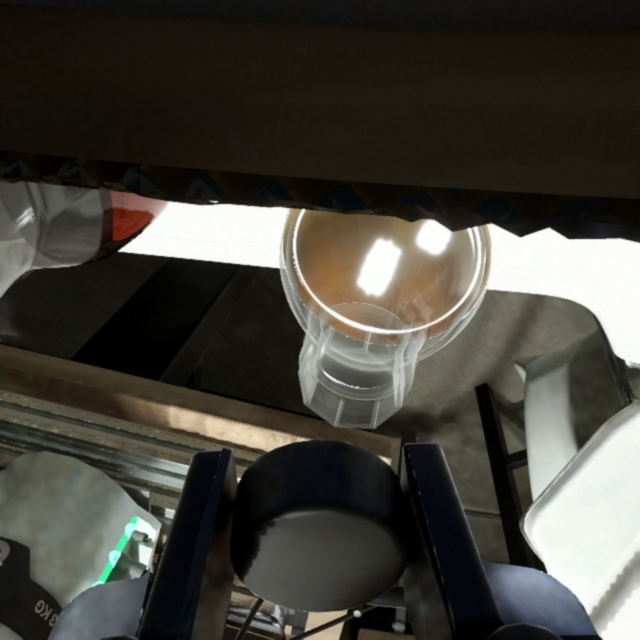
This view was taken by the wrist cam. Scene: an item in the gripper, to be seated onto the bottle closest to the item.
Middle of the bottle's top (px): (349, 390)
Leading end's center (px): (319, 499)
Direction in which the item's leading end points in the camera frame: [0.00, -0.54, 0.84]
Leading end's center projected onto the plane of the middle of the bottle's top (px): (347, 388)
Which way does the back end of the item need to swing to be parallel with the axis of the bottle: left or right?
Left
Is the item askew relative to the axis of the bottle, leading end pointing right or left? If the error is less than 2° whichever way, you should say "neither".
Left
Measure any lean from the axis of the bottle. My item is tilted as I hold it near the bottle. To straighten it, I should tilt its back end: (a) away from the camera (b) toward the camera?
a
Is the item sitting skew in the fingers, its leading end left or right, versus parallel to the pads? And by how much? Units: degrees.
1° right
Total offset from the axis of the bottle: 0.0005 m
